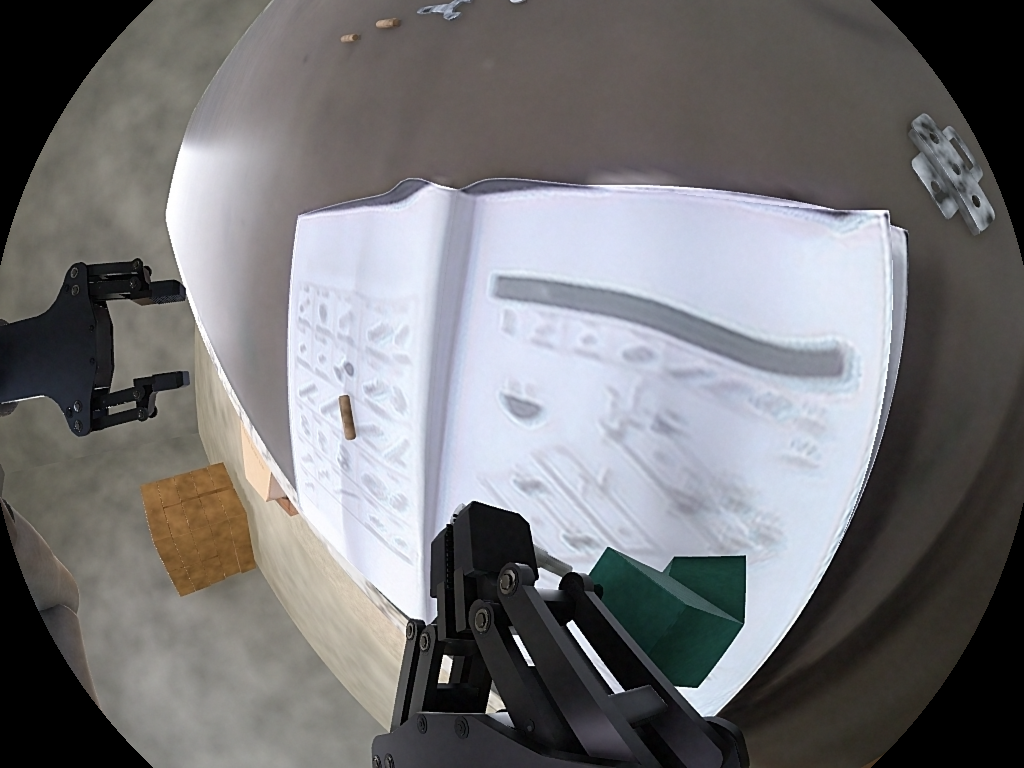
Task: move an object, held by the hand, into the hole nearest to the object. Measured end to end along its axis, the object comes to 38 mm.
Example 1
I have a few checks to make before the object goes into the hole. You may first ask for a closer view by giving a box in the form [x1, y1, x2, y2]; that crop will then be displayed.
[540, 530, 650, 640]
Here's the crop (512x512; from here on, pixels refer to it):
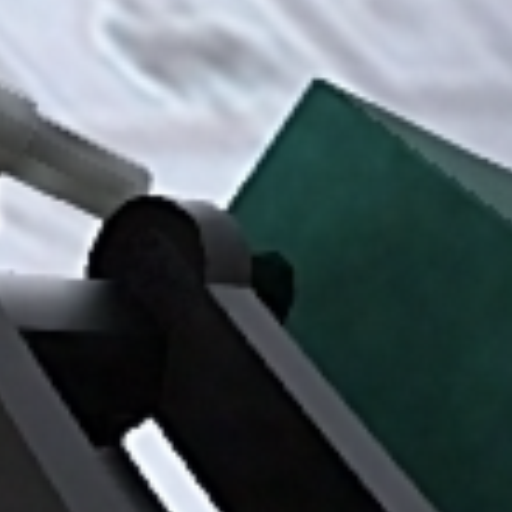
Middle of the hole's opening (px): [253, 303]
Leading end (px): [129, 195]
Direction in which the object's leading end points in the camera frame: [0.81, 0.57, 0.18]
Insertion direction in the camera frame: [0.81, 0.56, 0.20]
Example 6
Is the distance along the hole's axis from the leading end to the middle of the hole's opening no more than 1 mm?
No
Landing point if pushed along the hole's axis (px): [265, 253]
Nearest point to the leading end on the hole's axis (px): [115, 247]
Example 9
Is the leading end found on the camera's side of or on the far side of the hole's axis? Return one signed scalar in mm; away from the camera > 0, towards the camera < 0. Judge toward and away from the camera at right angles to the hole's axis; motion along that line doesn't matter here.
1.2
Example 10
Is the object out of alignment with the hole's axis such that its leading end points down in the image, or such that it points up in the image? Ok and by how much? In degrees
1° down
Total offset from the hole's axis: 3.7 mm
